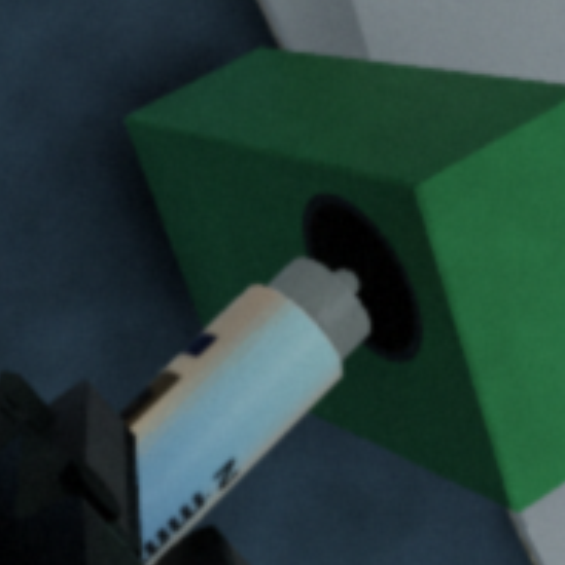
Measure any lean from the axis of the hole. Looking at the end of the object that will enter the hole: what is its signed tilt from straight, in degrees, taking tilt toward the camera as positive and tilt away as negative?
3°

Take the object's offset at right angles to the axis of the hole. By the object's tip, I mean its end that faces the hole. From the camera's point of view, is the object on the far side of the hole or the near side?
The near side

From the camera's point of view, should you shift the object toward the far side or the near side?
The far side

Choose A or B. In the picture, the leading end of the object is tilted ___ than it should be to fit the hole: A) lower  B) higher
B

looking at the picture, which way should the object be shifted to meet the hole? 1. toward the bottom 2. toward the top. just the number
1

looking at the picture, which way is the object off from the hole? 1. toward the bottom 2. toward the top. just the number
2

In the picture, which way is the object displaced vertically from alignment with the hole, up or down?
Up
